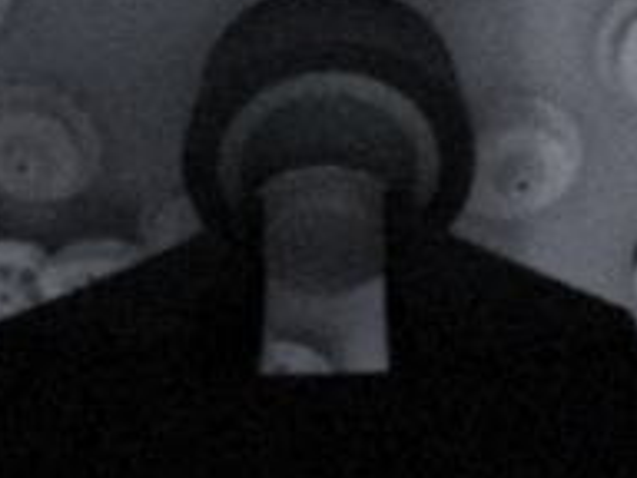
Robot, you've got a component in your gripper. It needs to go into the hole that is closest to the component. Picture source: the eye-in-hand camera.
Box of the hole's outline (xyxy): [239, 92, 417, 242]
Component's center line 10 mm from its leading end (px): (324, 265)
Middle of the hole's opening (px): (328, 170)
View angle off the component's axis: 42 degrees
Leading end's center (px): (324, 225)
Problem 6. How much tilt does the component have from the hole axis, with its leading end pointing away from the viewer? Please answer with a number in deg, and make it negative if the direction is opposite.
-8
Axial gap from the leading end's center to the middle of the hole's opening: 7 mm
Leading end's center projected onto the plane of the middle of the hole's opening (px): (325, 203)
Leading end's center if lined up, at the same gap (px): (328, 192)
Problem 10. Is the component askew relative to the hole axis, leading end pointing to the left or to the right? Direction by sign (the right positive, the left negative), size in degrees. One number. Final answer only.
0
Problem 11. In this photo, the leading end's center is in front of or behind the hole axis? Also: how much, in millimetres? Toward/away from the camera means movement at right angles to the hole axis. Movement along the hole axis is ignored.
Behind, 7 mm
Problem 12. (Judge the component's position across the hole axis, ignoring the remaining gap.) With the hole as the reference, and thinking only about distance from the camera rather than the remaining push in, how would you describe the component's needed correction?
Closer to the camera
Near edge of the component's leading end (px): (326, 161)
